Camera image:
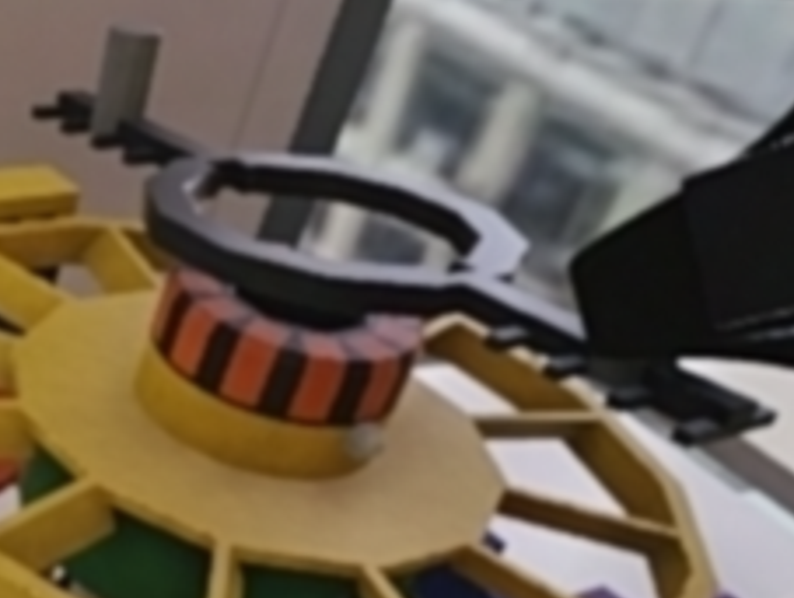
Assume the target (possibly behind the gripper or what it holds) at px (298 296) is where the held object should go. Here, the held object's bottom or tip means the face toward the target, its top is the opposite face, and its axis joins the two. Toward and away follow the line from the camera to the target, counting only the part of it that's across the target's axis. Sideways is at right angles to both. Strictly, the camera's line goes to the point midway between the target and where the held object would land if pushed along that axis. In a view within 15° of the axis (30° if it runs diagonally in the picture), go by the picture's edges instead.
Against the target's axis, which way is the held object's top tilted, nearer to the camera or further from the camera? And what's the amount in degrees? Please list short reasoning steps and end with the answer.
If it were straight, the held object would be seen about 69° from end-on
It's seen about 72° from end-on
Its top leans 72 - 69 = 3° further from the camera, so its bottom points nearer to the camera
=> further, 3°
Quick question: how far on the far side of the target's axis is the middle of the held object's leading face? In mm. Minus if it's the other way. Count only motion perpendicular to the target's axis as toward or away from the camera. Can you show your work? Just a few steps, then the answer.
Bottom at (321, 242), target at (298, 296)
Gap along the axis ≈ 15.0 mm
Pushed straight on, it lands at (299, 297)
Its miss has a component of 1.2 px nearer to the camera
Scale that way ≈ 1.63 px/mm
Offset = 1.2 / 1.63 = 0.7 mm
=> -0.7
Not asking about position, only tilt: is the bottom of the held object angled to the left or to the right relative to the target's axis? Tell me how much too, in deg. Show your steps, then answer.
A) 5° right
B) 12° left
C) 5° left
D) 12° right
Bottom at (321, 242)
30 mm back along its center line: (357, 119)
If it were straight, that would be at (368, 123)
The difference has a component of 11.8 px to the left
At about 4.55 px/mm, that's 11.8 / 4.55 = 2.6 mm
Its top leans asin(2.6 / 30) = 5° that way, so its bottom points to the right
=> A
